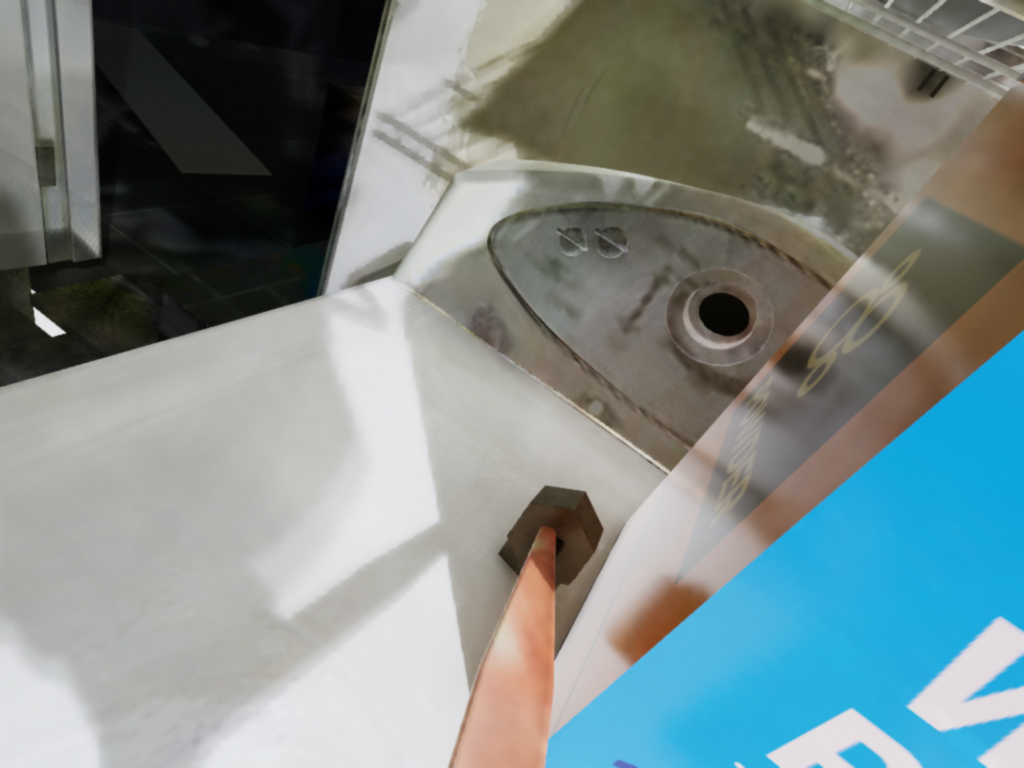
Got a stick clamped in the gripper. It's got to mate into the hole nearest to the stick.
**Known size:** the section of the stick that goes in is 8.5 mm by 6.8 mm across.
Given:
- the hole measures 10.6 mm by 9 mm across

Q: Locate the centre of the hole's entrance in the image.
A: (549, 544)

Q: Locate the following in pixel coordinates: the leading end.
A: (546, 533)

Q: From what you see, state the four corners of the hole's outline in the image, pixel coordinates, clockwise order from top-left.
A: (544, 527), (566, 544), (554, 561), (532, 544)

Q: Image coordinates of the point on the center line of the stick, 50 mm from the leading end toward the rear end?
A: (530, 606)

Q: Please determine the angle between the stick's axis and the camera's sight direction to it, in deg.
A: 24.7°

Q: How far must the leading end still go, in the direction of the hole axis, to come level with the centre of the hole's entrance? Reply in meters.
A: 0.0023 m

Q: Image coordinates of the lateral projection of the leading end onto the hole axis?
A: (548, 546)

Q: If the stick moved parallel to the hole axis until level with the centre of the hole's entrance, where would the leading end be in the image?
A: (548, 531)

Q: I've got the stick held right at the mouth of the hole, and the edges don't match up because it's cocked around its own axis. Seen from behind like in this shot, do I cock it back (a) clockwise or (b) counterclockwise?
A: a

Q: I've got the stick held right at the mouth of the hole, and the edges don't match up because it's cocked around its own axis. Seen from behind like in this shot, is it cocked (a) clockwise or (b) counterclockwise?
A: b

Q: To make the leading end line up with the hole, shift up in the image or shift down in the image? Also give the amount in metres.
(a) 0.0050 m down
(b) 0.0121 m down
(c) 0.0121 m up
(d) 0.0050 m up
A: a

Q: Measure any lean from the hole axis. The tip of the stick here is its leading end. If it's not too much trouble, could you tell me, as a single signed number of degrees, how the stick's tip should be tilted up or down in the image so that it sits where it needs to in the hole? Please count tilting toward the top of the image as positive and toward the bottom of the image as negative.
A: -2.8°

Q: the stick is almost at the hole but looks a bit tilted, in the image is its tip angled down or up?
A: its tip is angled up.
